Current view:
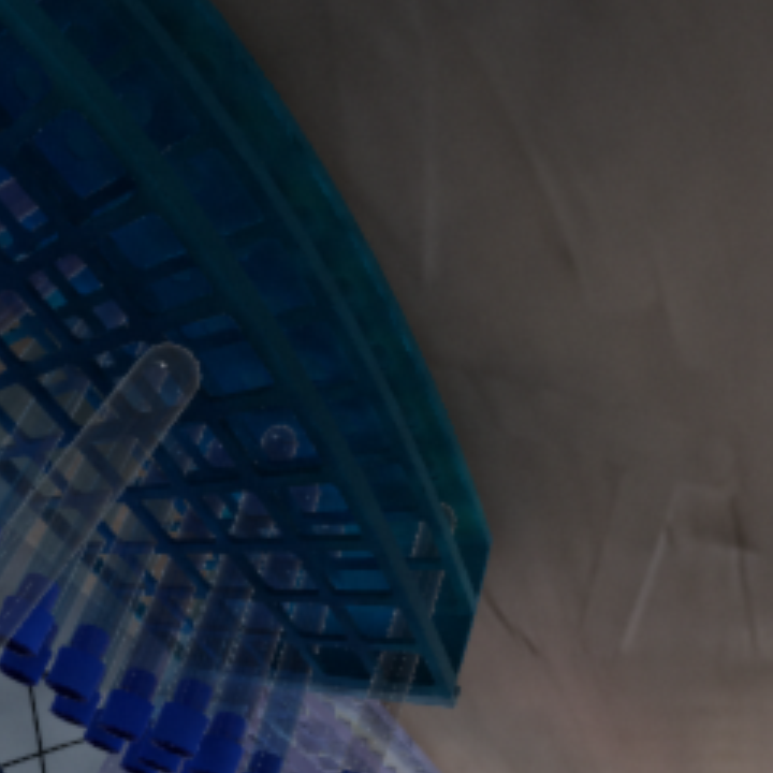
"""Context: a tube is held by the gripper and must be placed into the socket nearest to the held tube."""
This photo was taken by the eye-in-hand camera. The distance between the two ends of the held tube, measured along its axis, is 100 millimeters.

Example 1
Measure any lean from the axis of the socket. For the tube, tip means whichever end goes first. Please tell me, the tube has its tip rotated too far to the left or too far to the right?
Too far to the right.
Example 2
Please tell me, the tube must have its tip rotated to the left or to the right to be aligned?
To the left.
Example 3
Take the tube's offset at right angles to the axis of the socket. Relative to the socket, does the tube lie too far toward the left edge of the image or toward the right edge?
It lies too far toward the left edge.
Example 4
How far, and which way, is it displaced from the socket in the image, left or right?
6.0 mm left
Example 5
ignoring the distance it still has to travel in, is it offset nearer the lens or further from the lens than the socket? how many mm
nearer the lens, 3.5 mm
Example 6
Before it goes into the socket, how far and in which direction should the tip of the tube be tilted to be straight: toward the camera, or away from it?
10.2° away from the camera
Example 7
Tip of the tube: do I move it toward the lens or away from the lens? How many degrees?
Away from the lens, 10.2°
